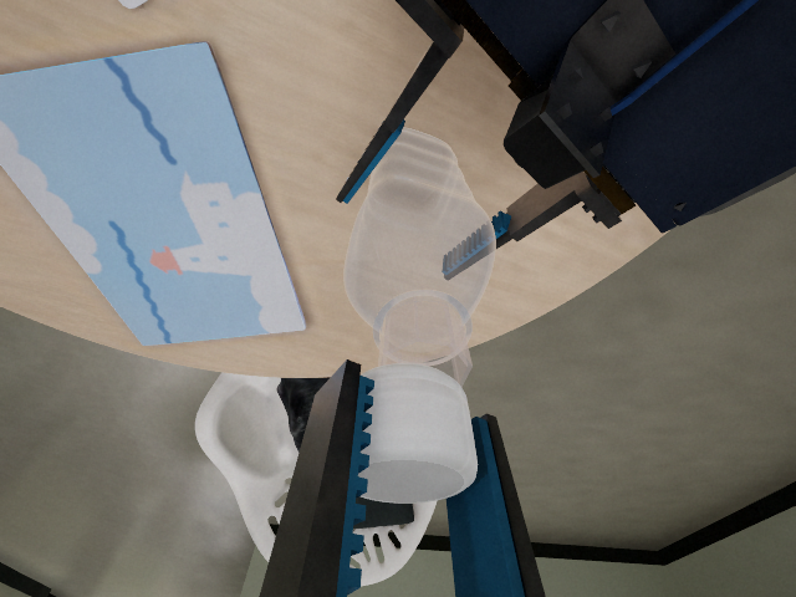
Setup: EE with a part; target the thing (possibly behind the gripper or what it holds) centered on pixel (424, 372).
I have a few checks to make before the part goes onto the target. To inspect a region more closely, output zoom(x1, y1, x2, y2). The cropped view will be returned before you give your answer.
zoom(310, 300, 520, 510)
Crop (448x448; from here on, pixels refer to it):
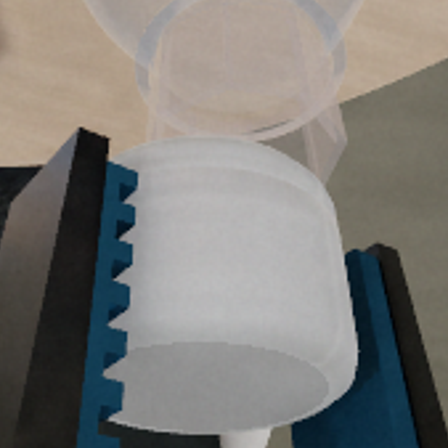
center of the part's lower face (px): [201, 203]
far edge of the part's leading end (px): [206, 263]
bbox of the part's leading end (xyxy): [76, 127, 326, 263]
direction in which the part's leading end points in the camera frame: [0.01, -0.67, 0.74]
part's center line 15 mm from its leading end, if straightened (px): [202, 318]
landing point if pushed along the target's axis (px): [200, 158]
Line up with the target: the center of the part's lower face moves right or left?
right
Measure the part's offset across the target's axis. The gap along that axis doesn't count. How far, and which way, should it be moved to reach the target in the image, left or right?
5.9 mm right
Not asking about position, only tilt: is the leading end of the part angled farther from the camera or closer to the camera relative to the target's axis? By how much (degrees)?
6 deg closer
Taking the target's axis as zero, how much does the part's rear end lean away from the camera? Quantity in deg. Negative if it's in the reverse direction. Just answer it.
+6
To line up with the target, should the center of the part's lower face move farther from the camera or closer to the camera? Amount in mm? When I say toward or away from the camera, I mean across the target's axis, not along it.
0.5 mm closer
